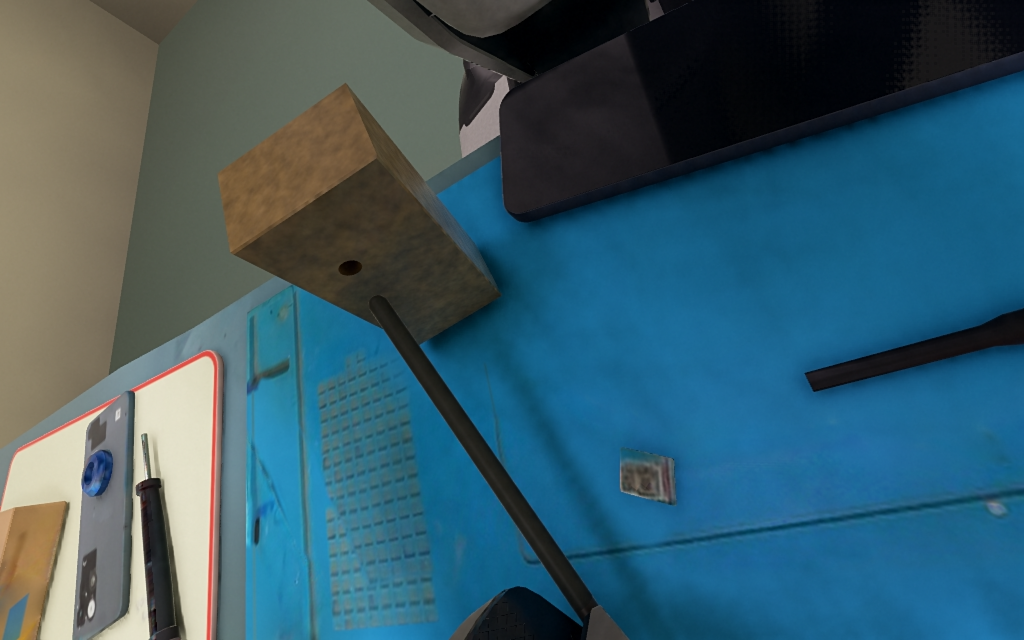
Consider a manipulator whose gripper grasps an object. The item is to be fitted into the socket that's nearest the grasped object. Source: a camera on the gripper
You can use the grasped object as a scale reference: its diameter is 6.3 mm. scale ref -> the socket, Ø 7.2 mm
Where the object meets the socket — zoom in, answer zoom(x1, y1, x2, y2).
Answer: zoom(310, 230, 480, 400)
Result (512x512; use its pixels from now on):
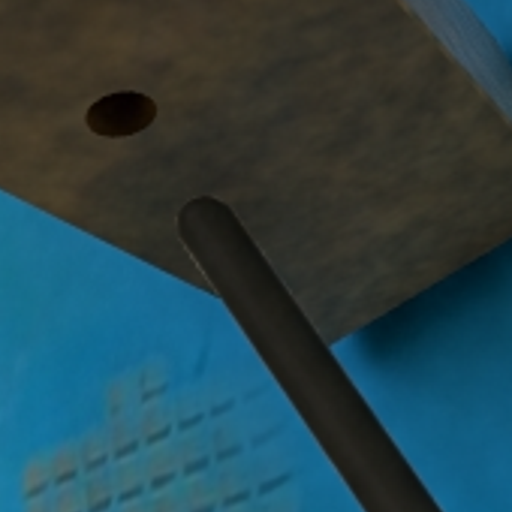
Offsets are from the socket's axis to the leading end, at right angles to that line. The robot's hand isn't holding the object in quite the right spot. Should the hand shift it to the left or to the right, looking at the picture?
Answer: It should shift it to the left.
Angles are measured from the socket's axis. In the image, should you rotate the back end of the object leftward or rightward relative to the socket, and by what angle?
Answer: Leftward, 14°
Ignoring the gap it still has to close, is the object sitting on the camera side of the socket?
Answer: No
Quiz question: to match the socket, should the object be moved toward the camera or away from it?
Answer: Toward it
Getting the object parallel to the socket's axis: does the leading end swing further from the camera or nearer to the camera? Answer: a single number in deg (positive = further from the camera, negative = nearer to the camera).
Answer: +9
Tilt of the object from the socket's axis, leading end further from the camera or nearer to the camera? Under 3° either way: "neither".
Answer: nearer
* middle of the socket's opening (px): (121, 114)
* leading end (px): (191, 202)
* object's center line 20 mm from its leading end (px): (292, 348)
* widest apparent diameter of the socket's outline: 73 px
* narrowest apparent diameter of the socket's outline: 45 px
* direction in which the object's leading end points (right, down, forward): [-0.60, -0.78, 0.21]
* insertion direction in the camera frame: [-0.41, -0.80, 0.43]
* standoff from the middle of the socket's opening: 8.7 mm
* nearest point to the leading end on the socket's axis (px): (142, 178)
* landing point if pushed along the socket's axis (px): (170, 141)
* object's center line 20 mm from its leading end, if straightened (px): (245, 357)
